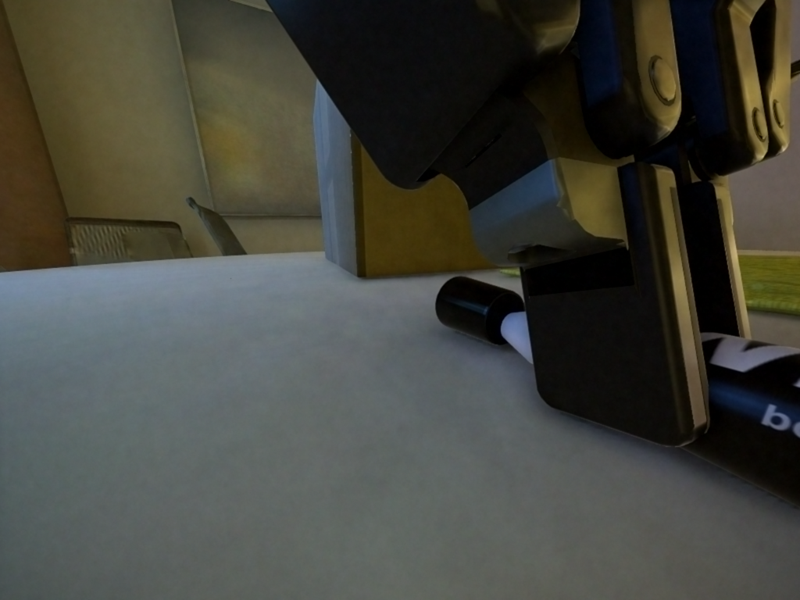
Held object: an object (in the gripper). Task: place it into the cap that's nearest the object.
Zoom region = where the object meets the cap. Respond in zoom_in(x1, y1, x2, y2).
zoom_in(450, 280, 570, 400)
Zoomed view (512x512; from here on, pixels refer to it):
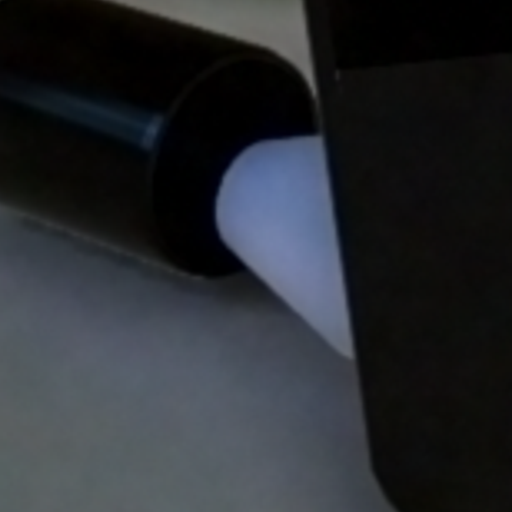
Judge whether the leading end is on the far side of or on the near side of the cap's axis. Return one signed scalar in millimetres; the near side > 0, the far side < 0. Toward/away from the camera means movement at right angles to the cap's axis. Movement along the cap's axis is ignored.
-1.4
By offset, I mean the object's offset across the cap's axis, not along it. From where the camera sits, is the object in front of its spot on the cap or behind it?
behind
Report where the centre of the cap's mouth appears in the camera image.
(236, 166)
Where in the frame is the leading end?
(261, 198)
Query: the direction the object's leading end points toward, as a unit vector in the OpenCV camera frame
[-0.41, -0.18, 0.89]
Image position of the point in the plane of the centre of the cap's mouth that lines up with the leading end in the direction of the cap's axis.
(241, 191)
